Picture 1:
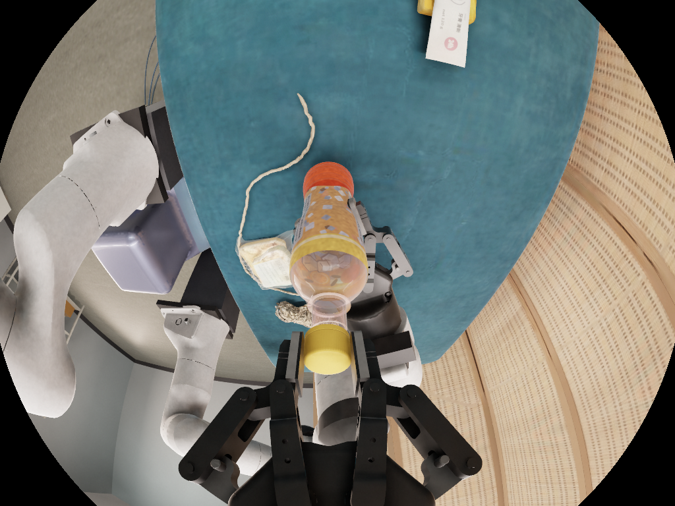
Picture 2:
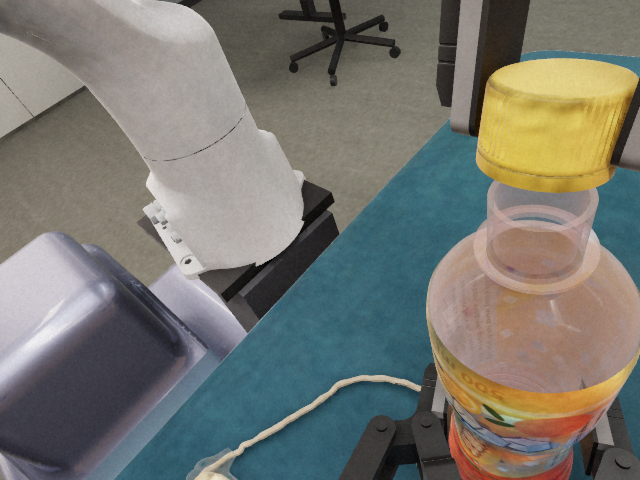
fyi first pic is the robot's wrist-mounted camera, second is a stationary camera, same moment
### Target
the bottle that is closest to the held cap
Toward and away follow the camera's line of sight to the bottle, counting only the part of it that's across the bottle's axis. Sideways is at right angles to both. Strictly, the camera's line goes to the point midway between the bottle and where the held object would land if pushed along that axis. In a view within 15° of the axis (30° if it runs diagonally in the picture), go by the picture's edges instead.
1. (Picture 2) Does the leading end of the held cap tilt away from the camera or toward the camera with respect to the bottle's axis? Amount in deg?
14° toward

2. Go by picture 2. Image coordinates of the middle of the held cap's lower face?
(541, 160)

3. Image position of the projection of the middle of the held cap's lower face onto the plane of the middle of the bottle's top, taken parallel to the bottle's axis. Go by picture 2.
(538, 187)

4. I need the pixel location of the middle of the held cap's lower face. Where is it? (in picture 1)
(327, 339)

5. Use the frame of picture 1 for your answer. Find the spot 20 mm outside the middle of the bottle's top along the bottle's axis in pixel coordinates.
(330, 355)

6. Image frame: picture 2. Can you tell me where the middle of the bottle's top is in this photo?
(540, 195)

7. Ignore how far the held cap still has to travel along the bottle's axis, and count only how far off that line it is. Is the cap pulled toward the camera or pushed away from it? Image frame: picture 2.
pushed

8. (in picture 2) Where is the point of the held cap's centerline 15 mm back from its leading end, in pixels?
(555, 99)

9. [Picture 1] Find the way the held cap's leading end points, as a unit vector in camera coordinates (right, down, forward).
[-0.03, -0.50, 0.86]

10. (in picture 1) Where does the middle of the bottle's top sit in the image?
(329, 329)

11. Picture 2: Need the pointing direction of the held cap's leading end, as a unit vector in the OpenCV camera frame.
[0.11, 0.80, 0.59]

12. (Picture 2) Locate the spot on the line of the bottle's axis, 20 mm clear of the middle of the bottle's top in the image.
(550, 129)

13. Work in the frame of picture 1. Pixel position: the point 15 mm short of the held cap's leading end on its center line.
(327, 356)

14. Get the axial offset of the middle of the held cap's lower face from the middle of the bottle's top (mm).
8.7

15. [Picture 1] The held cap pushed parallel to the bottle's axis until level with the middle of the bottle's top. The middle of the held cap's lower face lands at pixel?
(327, 327)

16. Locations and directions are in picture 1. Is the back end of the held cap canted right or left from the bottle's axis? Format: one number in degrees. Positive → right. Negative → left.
-1
